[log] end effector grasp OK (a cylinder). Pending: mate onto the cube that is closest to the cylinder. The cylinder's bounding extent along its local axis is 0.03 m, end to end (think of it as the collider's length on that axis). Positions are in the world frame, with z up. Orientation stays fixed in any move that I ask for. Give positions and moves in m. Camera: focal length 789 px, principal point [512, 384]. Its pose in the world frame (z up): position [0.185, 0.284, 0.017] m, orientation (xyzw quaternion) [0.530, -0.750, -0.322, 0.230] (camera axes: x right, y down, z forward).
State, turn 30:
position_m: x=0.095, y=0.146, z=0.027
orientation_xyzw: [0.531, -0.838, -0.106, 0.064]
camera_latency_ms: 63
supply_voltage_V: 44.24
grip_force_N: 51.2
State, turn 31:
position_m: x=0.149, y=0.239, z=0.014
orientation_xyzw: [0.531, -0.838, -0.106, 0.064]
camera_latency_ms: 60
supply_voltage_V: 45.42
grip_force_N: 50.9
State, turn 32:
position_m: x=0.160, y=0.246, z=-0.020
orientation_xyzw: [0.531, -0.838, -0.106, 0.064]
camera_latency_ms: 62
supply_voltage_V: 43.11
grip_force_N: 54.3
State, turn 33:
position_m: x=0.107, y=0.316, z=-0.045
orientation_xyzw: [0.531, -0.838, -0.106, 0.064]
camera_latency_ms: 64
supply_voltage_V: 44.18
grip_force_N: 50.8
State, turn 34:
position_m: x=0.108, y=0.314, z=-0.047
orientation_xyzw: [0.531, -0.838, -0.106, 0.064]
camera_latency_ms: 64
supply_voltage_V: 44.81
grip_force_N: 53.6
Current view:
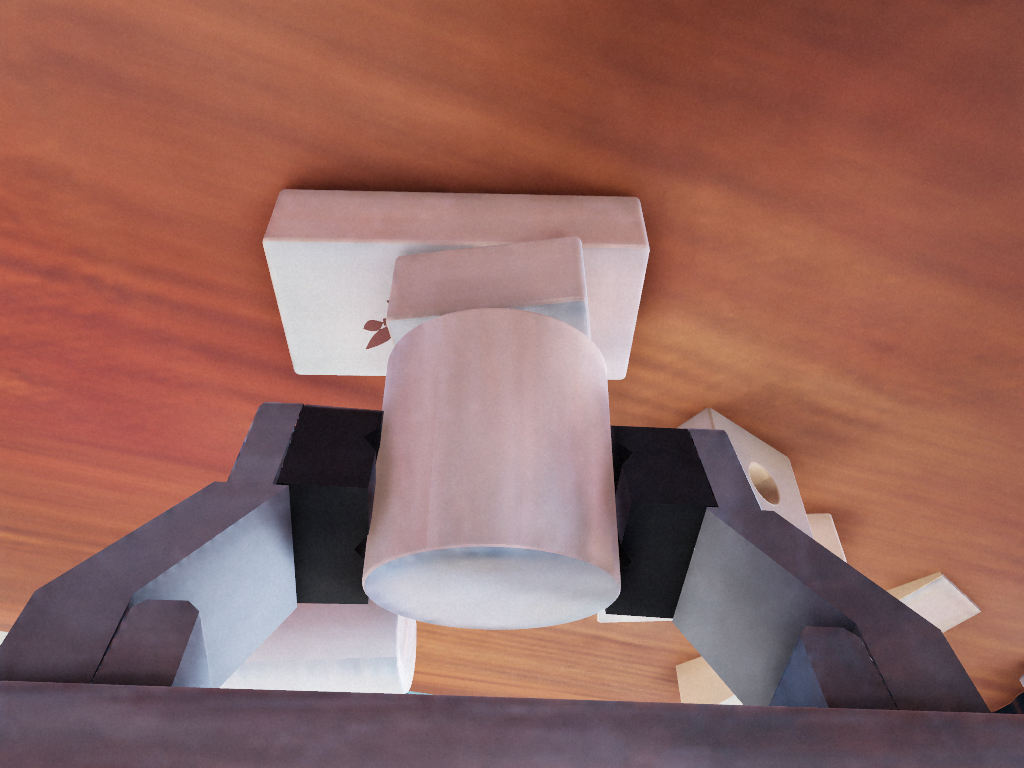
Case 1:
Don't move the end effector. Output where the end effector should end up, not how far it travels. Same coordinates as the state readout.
x=0.108, y=0.314, z=-0.047
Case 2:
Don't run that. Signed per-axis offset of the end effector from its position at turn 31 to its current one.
x=-0.041, y=0.075, z=-0.061
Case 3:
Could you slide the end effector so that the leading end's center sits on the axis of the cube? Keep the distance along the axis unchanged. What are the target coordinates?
x=0.095, y=0.319, z=-0.047
